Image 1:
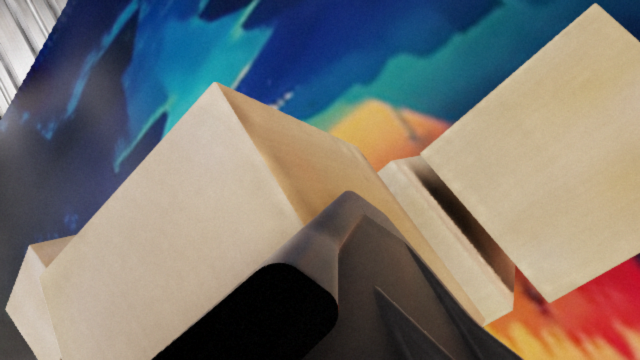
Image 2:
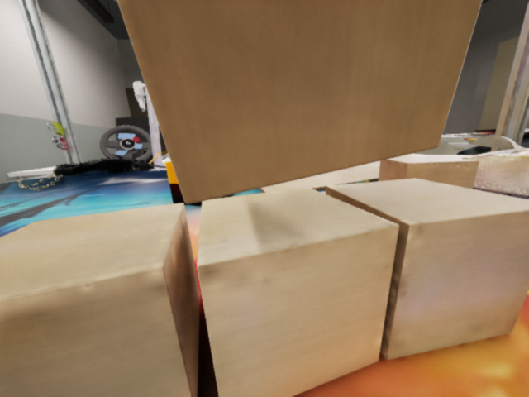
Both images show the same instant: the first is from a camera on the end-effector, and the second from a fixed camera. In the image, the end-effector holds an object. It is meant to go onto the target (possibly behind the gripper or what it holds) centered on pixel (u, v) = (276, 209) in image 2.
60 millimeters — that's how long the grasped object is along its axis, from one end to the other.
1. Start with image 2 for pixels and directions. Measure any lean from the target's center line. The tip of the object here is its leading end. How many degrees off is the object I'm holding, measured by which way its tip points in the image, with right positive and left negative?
3°

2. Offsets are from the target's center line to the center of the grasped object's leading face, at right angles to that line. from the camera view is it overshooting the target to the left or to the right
to the right

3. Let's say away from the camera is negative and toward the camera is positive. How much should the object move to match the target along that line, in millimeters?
-7.8 mm

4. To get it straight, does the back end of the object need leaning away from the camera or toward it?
Away from the camera
